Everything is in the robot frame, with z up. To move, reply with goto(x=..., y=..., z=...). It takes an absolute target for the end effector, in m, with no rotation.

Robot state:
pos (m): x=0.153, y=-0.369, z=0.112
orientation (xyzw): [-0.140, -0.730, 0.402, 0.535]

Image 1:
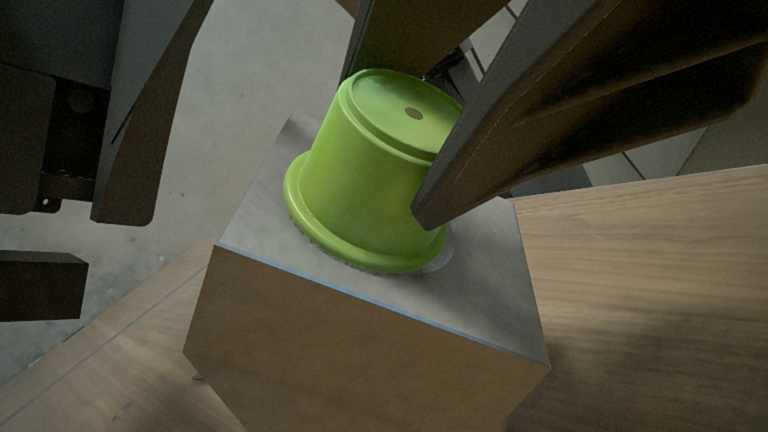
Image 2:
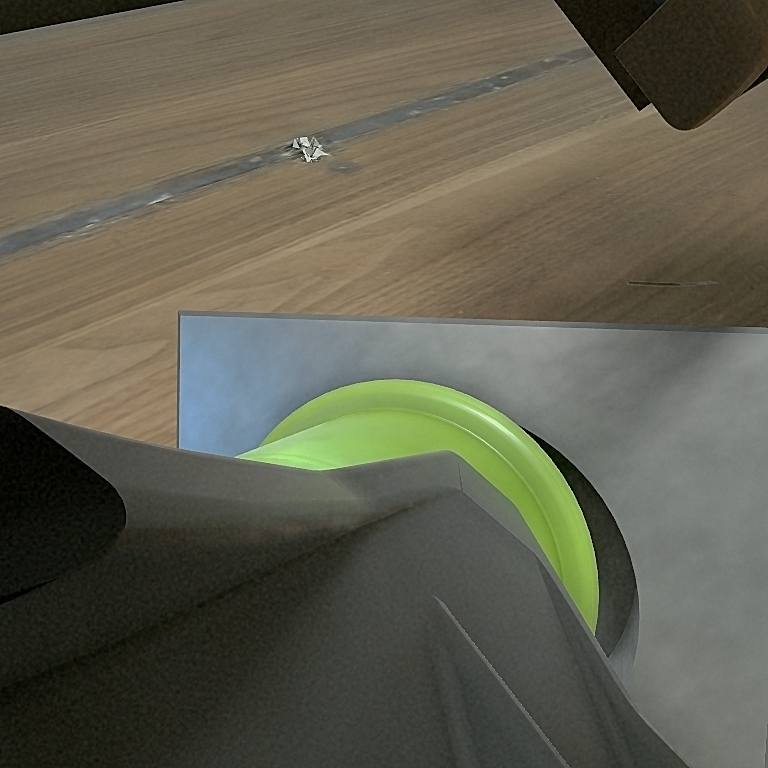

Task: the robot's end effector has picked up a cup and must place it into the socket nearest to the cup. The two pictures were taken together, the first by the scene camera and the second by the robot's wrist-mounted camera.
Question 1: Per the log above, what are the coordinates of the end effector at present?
x=0.153, y=-0.369, z=0.112
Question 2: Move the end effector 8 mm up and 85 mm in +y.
goto(x=0.153, y=-0.284, z=0.120)
